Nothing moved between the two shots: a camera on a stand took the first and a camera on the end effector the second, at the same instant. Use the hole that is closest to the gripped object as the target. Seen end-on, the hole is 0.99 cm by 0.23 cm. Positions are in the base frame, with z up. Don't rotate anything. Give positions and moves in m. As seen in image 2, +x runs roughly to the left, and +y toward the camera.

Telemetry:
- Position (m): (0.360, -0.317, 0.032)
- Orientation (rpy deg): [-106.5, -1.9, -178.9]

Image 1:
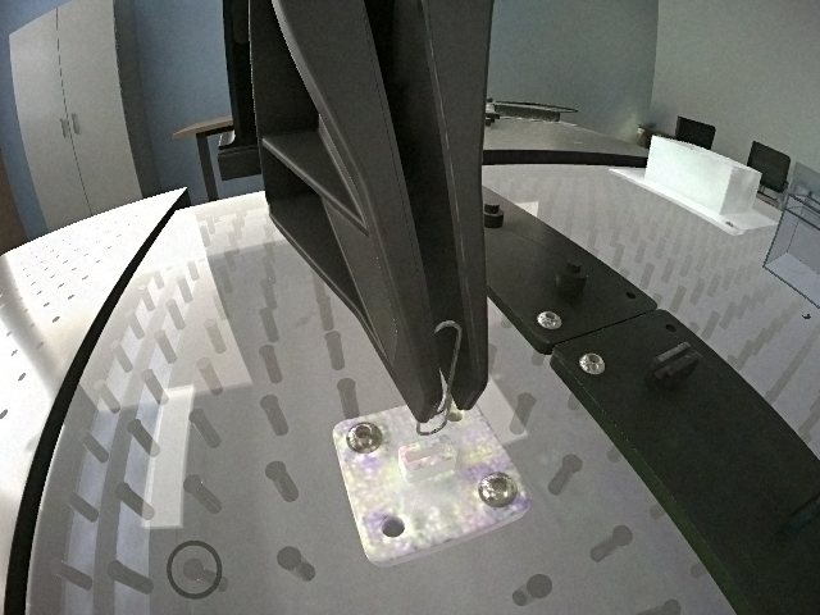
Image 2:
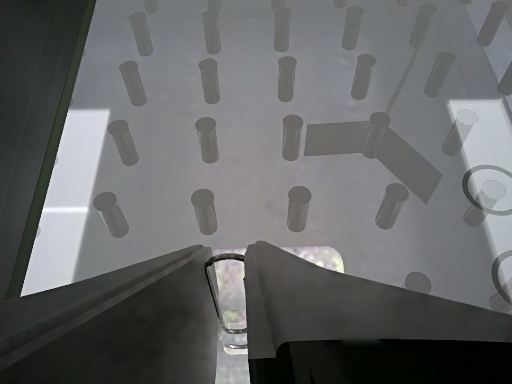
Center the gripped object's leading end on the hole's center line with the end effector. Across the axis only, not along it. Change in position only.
(-0.002, -0.004, 0.000)
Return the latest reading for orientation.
[-106.5, -1.9, -178.9]
